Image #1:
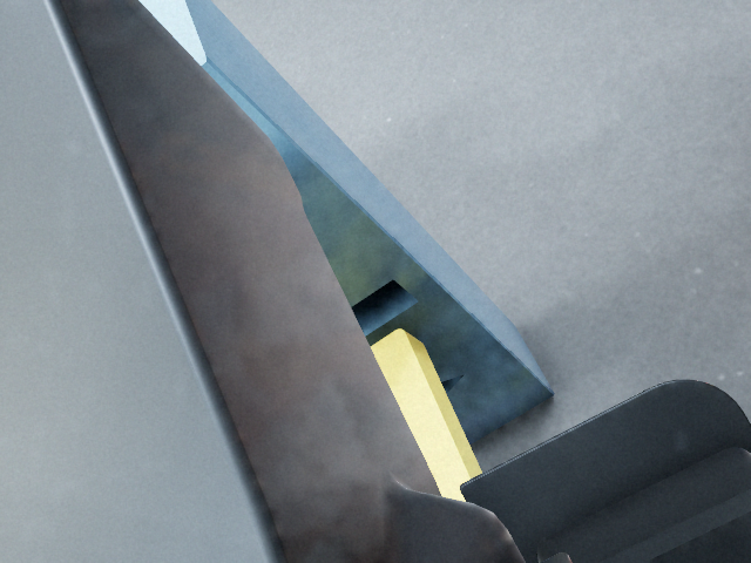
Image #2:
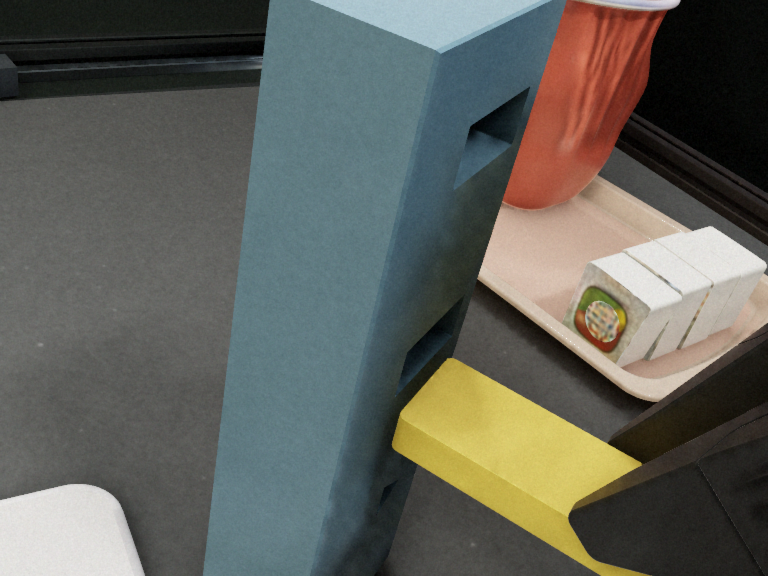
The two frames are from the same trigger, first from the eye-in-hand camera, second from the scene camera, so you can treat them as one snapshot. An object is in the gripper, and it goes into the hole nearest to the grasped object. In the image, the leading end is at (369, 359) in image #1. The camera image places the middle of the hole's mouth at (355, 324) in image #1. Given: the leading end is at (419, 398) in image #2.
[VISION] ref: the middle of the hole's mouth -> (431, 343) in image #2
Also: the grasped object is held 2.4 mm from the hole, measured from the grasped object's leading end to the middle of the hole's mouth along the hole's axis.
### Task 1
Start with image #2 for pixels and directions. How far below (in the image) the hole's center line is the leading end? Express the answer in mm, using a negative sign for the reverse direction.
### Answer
+12
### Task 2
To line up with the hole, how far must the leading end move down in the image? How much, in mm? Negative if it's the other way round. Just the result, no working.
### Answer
-12
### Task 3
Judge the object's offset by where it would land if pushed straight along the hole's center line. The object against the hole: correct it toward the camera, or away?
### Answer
toward the camera
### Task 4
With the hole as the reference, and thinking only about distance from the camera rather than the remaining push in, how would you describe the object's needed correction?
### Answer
Closer to the camera
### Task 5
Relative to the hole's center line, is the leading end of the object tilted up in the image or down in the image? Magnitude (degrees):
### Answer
up, 1 deg
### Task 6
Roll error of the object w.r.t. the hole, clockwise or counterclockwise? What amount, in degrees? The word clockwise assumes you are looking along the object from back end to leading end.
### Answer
counterclockwise, 2 deg
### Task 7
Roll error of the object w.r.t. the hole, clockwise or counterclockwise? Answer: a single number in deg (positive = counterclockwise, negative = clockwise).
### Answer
+2
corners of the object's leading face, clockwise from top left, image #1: (316, 380), (401, 325), (421, 338), (339, 390)
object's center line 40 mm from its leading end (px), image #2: (581, 492)
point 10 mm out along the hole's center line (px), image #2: (470, 364)
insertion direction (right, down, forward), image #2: [-0.85, -0.43, 0.31]
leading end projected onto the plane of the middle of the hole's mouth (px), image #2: (410, 393)
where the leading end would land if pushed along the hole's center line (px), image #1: (365, 351)
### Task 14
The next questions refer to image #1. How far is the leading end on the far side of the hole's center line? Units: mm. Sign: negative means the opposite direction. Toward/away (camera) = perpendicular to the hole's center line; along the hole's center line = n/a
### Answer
+13
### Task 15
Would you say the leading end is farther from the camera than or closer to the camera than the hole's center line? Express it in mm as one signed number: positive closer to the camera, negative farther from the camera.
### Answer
-13
